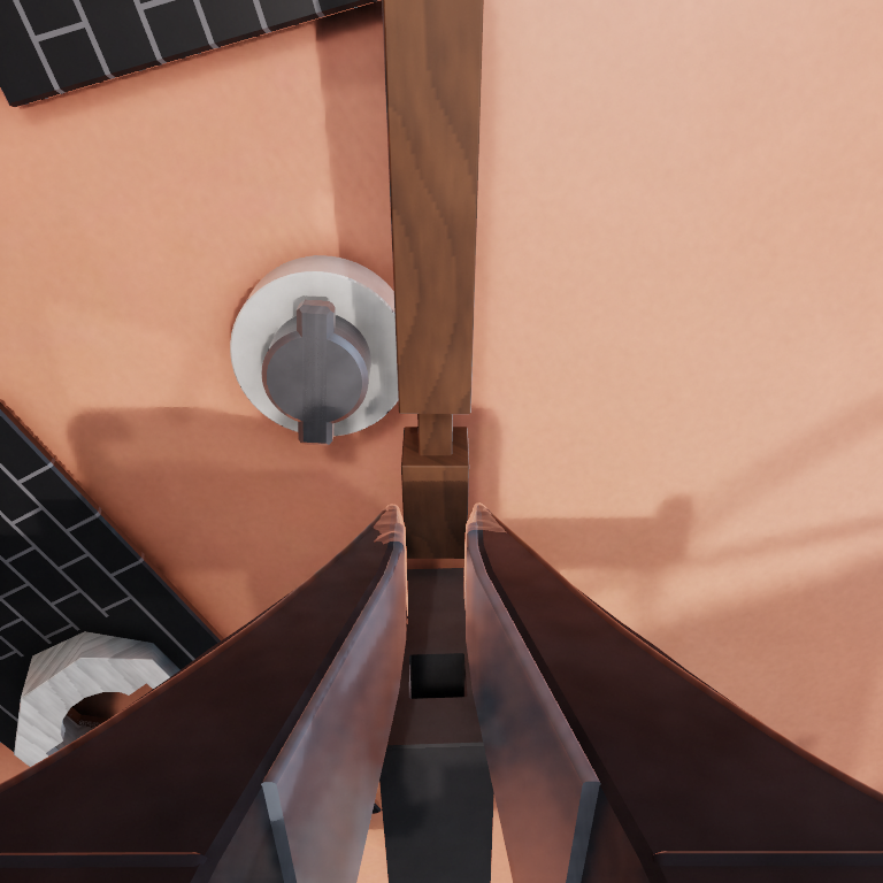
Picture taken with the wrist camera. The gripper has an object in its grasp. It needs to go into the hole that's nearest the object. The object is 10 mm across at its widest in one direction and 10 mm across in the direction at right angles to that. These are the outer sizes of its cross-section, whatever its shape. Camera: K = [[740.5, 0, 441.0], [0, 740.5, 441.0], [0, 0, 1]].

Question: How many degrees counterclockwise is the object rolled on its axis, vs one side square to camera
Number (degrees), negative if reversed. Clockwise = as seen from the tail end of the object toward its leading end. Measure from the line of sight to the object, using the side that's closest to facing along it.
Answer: -1
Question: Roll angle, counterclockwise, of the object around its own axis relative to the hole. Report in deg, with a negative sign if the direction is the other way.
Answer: -2
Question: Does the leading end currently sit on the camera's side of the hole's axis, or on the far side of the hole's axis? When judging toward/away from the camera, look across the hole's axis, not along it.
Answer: camera's side
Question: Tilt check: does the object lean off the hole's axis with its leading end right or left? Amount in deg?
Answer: 1° left
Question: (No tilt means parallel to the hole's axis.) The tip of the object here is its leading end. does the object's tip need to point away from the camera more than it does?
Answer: no
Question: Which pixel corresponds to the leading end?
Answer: (435, 537)
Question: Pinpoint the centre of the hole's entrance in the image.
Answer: (437, 675)
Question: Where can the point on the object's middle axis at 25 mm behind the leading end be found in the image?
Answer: (435, 416)
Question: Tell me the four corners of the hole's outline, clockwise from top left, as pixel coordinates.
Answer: (409, 654), (464, 653), (467, 696), (408, 698)
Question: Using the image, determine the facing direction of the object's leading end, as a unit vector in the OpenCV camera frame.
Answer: [0.00, 0.79, 0.61]
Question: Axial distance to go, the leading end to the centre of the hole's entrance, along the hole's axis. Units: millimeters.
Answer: 34.3 mm
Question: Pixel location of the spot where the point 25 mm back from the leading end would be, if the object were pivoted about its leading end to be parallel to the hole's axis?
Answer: (433, 405)
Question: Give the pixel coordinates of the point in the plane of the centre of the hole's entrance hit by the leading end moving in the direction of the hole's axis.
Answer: (438, 681)
